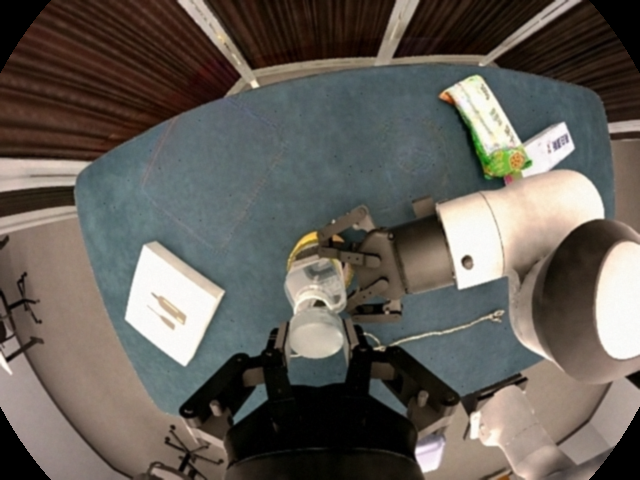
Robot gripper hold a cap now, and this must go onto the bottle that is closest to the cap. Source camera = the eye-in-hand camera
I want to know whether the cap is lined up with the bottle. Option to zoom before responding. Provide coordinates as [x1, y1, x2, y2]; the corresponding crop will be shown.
[240, 260, 360, 380]
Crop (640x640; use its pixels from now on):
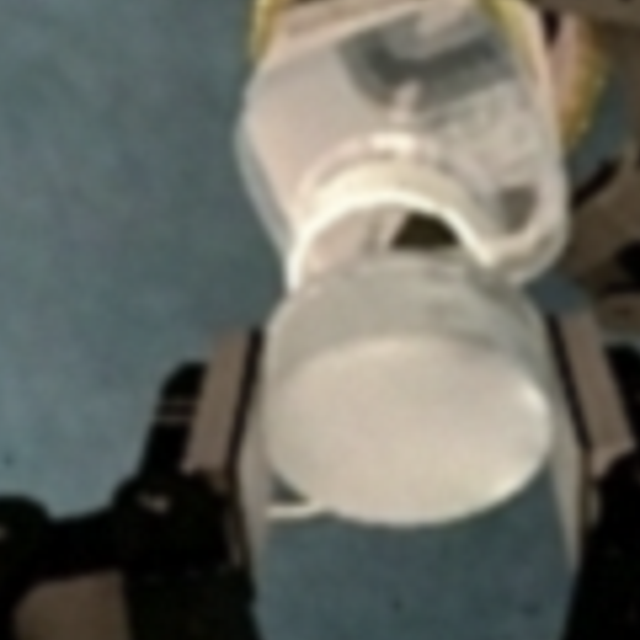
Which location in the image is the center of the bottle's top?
(389, 285)
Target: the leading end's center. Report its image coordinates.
(405, 350)
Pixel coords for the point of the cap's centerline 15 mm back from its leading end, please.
(409, 426)
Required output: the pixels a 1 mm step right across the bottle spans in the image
5.9
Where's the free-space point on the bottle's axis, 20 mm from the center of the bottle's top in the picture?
(381, 345)
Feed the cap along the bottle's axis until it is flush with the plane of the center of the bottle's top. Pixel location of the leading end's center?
(415, 254)
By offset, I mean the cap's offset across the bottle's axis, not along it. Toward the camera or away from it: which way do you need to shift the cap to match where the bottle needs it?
Away
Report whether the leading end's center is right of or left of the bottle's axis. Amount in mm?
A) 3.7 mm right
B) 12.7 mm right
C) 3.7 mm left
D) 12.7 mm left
A
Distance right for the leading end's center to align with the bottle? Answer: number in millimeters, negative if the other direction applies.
-3.7
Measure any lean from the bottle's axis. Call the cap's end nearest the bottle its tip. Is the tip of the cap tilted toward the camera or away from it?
toward
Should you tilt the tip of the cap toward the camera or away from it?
away
